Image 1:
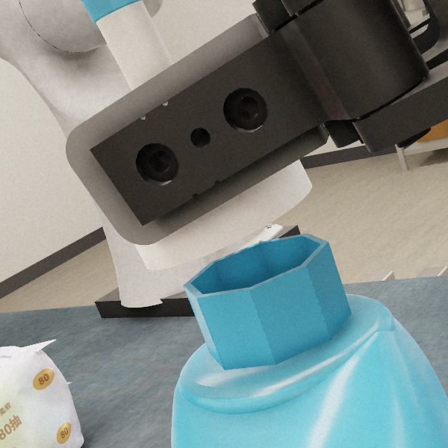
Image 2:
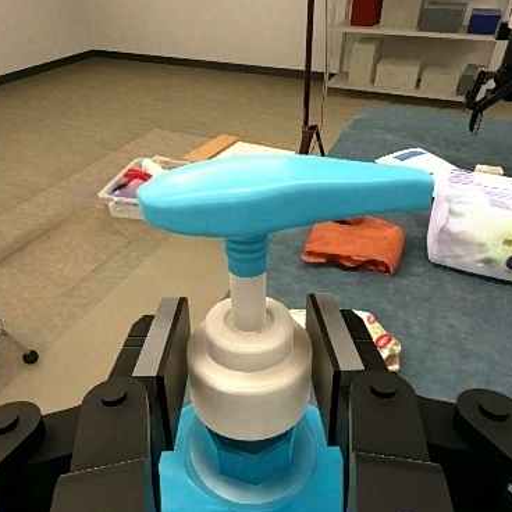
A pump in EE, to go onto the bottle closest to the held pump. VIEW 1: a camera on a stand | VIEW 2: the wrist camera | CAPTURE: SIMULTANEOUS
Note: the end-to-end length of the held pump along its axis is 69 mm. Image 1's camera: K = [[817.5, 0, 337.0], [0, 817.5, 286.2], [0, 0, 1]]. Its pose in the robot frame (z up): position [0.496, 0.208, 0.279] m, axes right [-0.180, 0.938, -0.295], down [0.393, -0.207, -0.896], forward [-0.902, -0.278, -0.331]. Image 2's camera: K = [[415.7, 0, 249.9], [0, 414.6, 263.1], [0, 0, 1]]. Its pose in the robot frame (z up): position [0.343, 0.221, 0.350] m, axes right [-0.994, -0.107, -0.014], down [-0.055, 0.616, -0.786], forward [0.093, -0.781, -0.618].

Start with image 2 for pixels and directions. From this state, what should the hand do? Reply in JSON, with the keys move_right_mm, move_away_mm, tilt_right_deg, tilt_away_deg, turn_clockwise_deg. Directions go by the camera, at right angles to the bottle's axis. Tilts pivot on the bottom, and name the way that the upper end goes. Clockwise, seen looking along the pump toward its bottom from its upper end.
{"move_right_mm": -0.3, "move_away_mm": -2.3, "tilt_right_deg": 0, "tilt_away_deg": -7, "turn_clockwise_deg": 0}
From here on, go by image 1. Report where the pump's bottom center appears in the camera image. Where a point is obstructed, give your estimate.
(229, 224)
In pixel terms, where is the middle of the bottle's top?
(255, 263)
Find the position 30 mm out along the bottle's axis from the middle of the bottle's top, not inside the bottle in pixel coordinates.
(201, 116)
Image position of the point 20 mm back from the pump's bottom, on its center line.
(180, 129)
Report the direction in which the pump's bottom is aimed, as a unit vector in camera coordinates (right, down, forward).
[0.41, 0.86, 0.31]
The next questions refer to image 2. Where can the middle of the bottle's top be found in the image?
(250, 412)
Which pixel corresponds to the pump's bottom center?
(250, 388)
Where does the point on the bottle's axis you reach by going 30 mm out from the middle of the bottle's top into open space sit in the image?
(248, 348)
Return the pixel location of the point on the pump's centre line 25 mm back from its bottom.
(248, 324)
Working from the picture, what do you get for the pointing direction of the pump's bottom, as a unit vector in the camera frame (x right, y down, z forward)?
[0.02, 0.86, 0.51]
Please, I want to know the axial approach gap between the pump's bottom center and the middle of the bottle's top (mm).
9.0
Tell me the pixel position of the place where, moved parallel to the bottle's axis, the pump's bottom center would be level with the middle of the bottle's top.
(250, 405)
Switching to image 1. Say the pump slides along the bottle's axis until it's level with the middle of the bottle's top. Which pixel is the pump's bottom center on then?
(244, 266)
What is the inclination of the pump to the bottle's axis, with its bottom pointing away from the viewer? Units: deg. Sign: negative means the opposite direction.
-2
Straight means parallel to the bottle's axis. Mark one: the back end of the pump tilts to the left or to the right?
left
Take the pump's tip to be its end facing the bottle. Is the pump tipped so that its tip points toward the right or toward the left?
Its tip points toward the right.
